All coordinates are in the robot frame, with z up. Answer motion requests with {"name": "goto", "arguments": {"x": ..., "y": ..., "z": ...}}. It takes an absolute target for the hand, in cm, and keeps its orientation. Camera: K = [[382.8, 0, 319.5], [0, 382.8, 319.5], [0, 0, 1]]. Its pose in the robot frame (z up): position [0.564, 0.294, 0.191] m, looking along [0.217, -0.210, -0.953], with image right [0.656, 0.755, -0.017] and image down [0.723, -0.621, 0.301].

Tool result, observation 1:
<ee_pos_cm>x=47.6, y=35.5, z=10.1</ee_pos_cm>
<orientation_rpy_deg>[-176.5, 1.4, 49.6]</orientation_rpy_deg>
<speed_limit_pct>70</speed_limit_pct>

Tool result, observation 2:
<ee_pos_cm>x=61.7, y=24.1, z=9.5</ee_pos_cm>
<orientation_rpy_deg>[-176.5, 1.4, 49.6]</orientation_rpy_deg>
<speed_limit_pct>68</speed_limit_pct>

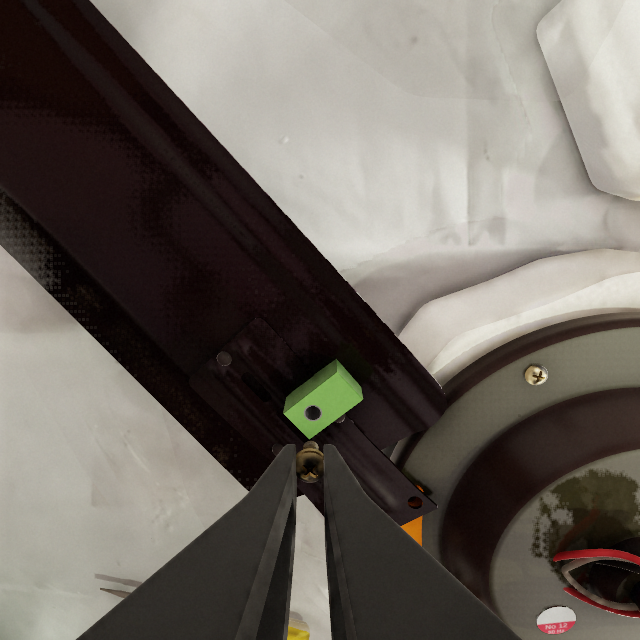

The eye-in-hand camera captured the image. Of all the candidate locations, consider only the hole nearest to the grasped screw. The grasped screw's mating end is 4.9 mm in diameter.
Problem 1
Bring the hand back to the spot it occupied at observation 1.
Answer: {"name": "goto", "arguments": {"x": 47.6, "y": 35.5, "z": 10.1}}
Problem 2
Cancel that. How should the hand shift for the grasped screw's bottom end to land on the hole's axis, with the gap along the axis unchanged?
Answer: {"name": "goto", "arguments": {"x": 61.6, "y": 24.2, "z": 9.5}}
